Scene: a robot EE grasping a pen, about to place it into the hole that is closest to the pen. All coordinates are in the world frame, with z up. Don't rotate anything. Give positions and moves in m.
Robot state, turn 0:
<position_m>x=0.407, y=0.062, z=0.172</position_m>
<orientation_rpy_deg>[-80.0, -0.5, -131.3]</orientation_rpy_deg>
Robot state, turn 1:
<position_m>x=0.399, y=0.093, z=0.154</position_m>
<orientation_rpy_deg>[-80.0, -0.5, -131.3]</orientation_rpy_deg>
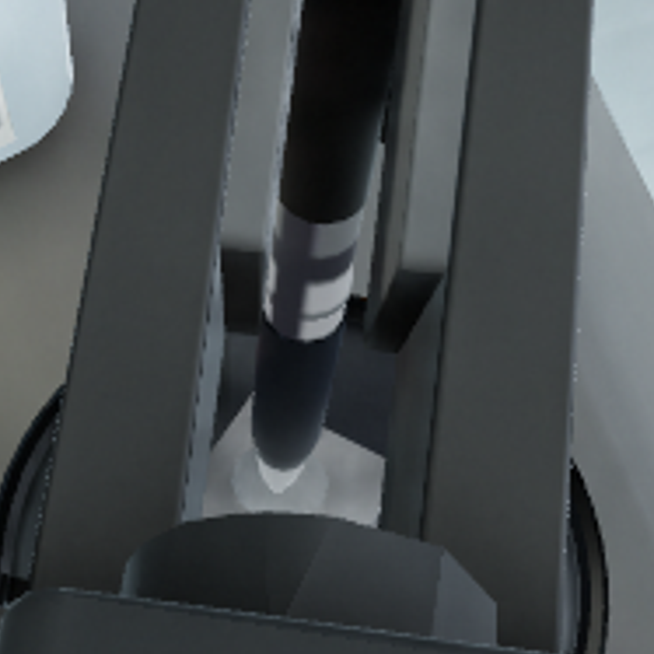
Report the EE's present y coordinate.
0.093
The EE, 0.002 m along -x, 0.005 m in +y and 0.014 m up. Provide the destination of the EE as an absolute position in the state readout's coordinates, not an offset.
x=0.397, y=0.098, z=0.168
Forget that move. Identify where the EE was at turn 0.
x=0.407, y=0.062, z=0.172
